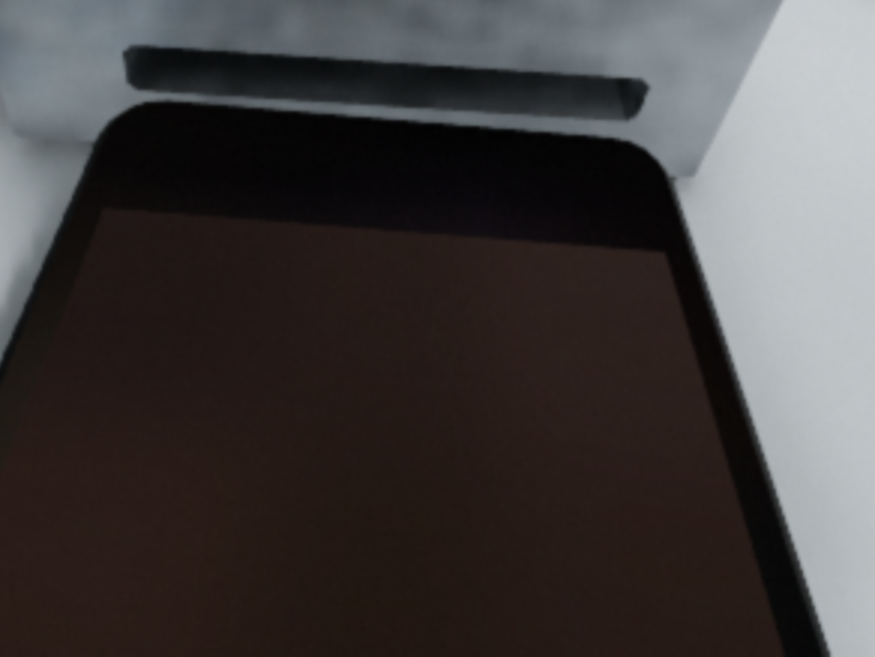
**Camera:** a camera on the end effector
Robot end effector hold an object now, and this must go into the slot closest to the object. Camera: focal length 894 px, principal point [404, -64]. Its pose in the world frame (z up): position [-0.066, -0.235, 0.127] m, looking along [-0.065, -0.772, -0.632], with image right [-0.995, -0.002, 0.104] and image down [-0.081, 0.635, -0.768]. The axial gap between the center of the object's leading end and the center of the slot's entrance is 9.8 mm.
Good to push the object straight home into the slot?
Not yet. Tilt the object's rear end 9° away from the camera, pivoting on its leading end. Then push it straight in.

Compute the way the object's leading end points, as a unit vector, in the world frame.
[-0.02, -0.99, -0.15]

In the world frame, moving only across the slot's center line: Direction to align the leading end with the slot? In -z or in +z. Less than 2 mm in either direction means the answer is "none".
none

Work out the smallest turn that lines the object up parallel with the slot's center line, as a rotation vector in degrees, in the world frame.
[-9, 0, 1]
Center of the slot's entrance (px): [388, 84]
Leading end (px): [389, 134]
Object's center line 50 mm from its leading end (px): [377, 480]
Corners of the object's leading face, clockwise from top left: [139, 90], [638, 132], [624, 176], [142, 136]
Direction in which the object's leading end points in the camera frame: [0.01, -0.51, 0.86]
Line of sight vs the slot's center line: 49°
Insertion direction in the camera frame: [0.00, -0.64, 0.77]
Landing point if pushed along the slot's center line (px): [390, 84]
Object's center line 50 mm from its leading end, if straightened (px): [382, 514]
